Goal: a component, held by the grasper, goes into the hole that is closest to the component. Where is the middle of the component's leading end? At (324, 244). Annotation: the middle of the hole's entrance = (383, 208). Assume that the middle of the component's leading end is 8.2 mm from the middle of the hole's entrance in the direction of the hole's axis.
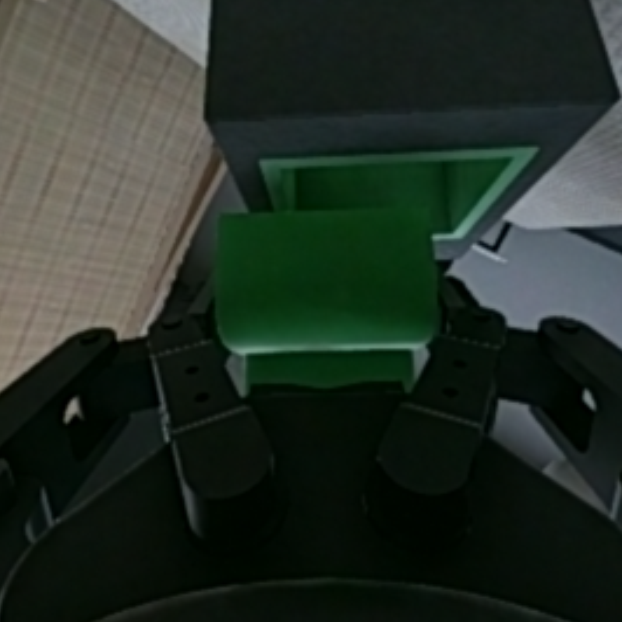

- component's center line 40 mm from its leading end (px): (327, 359)
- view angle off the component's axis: 71°
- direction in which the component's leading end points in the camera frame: [-0.02, -0.94, 0.35]
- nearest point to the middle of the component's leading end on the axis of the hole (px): (385, 230)
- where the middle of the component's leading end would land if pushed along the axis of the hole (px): (324, 222)
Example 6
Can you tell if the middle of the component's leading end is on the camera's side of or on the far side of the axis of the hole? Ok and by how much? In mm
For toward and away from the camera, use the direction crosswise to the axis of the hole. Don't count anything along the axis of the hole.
far side, 10 mm
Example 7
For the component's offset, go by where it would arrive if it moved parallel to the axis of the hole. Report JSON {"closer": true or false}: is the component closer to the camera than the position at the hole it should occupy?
{"closer": false}
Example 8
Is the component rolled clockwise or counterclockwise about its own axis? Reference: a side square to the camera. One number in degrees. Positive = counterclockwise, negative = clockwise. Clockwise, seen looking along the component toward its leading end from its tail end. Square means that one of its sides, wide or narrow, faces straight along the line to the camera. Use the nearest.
1
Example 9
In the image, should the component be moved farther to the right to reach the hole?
Yes
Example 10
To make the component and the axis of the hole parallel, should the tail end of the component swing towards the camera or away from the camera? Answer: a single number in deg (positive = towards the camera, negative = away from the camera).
-1
